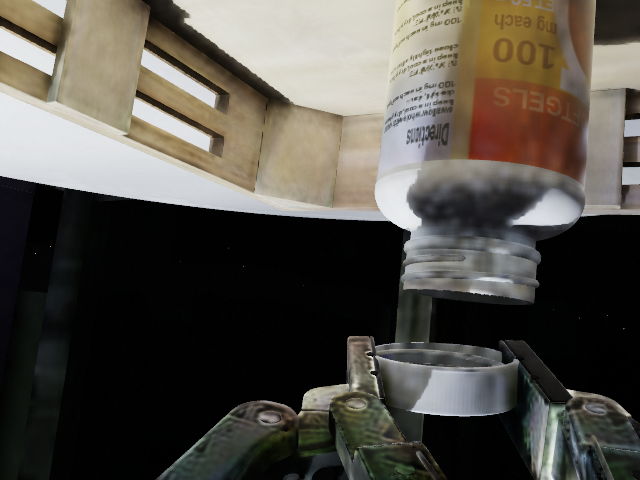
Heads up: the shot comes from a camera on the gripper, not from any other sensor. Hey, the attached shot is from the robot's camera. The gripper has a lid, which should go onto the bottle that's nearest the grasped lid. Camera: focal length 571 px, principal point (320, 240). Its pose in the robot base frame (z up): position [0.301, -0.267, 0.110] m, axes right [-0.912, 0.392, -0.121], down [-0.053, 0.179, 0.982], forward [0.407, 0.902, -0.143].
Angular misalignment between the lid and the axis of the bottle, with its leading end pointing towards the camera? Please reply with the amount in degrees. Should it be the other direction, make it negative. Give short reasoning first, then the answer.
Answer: If it were straight, the lid would be seen about 91° from end-on
It's seen about 99° from end-on
Its back end leans 99 - 91 = 8° away from the camera, so its leading end points towards the camera
So: 8
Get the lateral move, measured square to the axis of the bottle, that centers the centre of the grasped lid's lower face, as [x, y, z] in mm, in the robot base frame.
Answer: [-5.4, 0.9, 0.0]
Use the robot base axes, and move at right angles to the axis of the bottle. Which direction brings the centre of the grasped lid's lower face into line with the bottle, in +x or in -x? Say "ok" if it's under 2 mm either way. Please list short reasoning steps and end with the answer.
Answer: Move right ≈ 5.4 mm, along [-0.98, 0.18, 0.00]
Move away from the camera ≈ 0.0 mm, along [0.18, 0.98, 0.00]
x: 5.4 × -0.98 + 0.0 × 0.18 = -5.3 mm
So: -x
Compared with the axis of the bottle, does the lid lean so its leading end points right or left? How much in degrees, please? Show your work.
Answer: Leading end at (441, 353)
10 mm back along its center line: (440, 390)
If it were straight, that would be at (437, 391)
The difference has a component of 2.5 px right
At about 3.8 px/mm, that's 2.5 / 3.8 = 0.7 mm
Its back end leans asin(0.7 / 10) = 4° that way, so its leading end points left
So: Left, 4 deg
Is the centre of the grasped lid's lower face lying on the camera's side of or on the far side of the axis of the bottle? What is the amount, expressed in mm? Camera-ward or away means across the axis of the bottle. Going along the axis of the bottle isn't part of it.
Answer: Hard to tell from this view: somewhere between 13.0 mm to the camera's side and 3.0 mm to the far side. A closer look or another angle would help.
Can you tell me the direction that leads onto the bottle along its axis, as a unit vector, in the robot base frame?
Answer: [0.00, 0.00, -1.00]
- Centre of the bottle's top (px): (466, 297)
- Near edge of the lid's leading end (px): (439, 367)
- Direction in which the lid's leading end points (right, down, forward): [0.02, -1.00, 0.03]
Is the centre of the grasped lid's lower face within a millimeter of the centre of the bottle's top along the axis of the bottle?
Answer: No
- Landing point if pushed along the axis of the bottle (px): (446, 295)
